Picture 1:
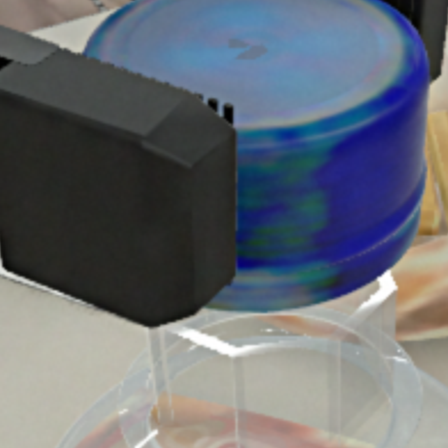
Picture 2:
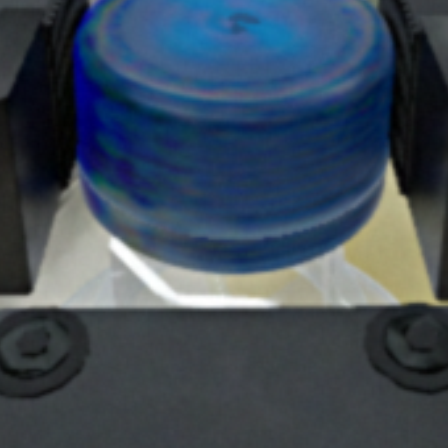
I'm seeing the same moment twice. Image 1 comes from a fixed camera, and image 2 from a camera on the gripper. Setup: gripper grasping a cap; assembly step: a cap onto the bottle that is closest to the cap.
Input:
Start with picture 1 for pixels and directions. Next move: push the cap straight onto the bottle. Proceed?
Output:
No. Tilt the cap's rear end 3° to the far side, pivoting on its bottom. Then slide it straight on.
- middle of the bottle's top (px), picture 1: (263, 275)
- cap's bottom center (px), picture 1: (254, 211)
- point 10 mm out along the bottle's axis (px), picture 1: (259, 188)
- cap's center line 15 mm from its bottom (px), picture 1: (253, 68)
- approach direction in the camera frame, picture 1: [0.05, 0.73, 0.68]
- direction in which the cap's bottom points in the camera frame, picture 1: [0.02, 0.70, 0.71]
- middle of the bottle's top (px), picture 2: (229, 217)
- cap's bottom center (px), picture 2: (232, 166)
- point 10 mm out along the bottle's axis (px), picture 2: (228, 144)
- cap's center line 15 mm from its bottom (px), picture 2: (234, 40)
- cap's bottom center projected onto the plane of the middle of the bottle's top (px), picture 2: (232, 220)
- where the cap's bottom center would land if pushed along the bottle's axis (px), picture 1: (257, 276)
